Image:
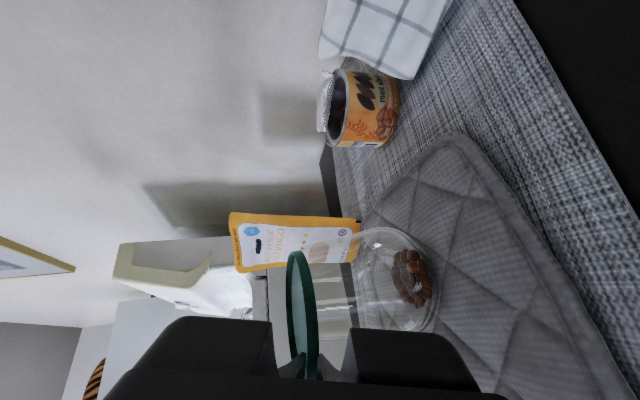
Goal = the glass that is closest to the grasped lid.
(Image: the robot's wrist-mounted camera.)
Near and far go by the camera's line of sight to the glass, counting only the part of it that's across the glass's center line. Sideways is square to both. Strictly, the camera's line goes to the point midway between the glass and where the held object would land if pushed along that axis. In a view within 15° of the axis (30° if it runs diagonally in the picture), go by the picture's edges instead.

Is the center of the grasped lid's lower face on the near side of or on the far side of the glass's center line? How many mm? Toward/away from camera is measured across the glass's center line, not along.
Unclear from this view: somewhere between 13.0 mm to the near side and 6.0 mm to the far side. I'd look again from closer, or from another side.
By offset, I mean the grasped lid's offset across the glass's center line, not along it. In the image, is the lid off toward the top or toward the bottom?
Bottom
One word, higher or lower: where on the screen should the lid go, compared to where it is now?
higher
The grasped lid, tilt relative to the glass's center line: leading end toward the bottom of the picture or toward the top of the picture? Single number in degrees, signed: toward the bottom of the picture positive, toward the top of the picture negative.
+1.0
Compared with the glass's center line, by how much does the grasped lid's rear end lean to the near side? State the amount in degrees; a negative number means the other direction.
+1.0
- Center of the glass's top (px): (304, 290)
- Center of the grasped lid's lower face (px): (302, 312)
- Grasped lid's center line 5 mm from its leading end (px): (295, 313)
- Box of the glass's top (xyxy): [296, 246, 315, 341]
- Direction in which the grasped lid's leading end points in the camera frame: [0.96, -0.01, 0.27]
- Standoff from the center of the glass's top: 4.0 mm
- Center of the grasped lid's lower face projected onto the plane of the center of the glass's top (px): (307, 311)
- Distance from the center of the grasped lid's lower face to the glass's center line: 15.9 mm
